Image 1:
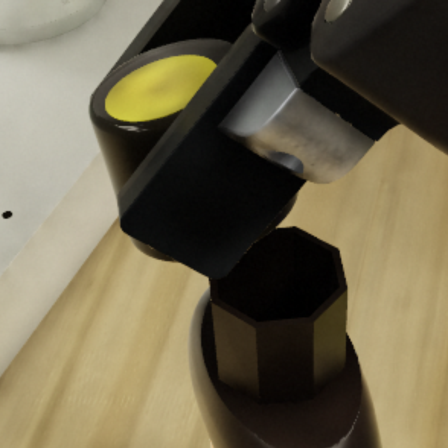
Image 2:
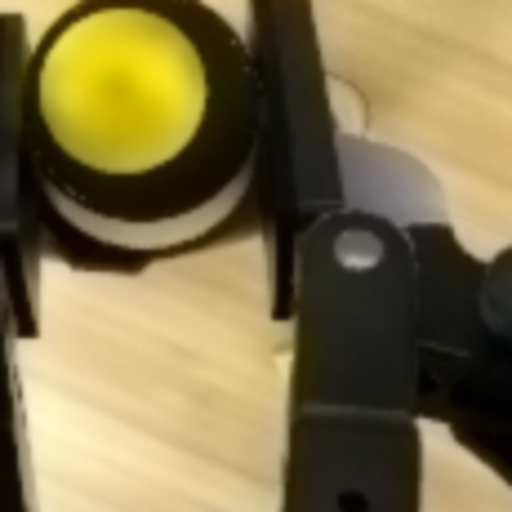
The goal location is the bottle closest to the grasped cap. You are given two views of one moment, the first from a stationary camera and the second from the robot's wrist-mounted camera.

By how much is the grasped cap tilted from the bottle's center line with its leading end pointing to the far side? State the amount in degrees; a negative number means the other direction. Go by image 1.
-8
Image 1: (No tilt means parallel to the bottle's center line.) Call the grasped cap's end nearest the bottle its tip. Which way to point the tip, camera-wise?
Away from the camera.
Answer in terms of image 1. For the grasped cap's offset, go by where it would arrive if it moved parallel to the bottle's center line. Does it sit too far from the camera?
Yes.
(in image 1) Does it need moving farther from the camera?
No.
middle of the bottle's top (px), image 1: (276, 275)
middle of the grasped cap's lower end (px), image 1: (212, 205)
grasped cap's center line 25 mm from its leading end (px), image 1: (169, 86)
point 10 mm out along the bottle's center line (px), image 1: (275, 235)
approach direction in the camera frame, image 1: [0.07, 0.69, 0.72]
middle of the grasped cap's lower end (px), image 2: (144, 131)
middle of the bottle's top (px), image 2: (107, 192)
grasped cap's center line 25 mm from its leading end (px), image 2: (140, 101)
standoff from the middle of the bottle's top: 12.2 mm
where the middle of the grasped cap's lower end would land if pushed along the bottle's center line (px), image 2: (158, 126)
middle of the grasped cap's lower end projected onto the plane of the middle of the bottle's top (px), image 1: (217, 253)
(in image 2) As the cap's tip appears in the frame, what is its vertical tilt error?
Tip tilted down
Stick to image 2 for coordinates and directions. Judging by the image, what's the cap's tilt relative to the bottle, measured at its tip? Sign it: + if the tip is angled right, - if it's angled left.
-8°
